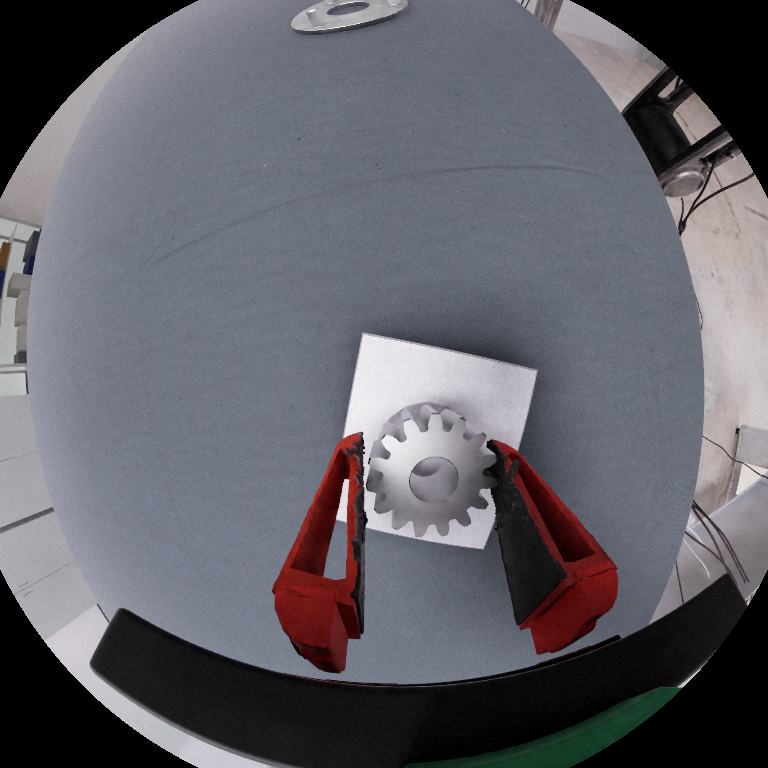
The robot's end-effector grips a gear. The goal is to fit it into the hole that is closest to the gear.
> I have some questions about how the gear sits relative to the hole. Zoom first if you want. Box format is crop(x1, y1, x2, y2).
crop(310, 350, 520, 560)
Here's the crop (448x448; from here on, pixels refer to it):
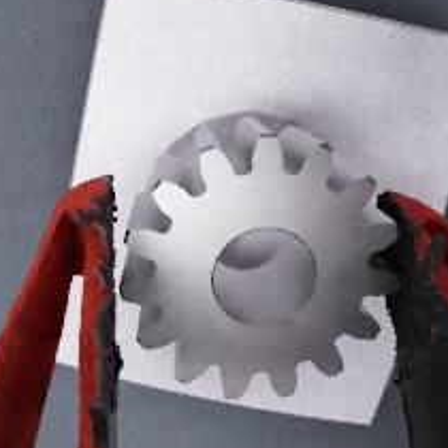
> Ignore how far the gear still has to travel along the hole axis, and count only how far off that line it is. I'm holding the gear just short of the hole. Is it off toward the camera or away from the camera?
It's off toward the camera.
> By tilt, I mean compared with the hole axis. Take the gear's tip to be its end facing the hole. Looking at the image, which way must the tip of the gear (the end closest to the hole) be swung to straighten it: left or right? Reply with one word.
right
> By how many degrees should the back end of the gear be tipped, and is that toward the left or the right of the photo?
6.2°, toward the left.
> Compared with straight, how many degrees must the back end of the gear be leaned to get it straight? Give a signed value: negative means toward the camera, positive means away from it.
+2.2°
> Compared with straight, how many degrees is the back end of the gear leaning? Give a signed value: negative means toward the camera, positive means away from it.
-2.2°
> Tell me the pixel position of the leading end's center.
(245, 231)
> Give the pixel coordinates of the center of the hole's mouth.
(249, 217)
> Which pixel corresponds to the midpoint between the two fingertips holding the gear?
(253, 220)
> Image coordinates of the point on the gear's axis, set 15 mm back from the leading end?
(255, 256)
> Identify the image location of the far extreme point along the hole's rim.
(251, 314)
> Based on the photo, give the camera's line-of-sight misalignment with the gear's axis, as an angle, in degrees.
17.1 deg
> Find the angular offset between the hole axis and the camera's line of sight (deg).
17.0 deg
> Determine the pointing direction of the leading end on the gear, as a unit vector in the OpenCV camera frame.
[0.02, -0.02, 1.00]
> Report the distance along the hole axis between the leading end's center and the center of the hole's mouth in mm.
16 mm
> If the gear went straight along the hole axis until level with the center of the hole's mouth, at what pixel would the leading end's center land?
(244, 207)
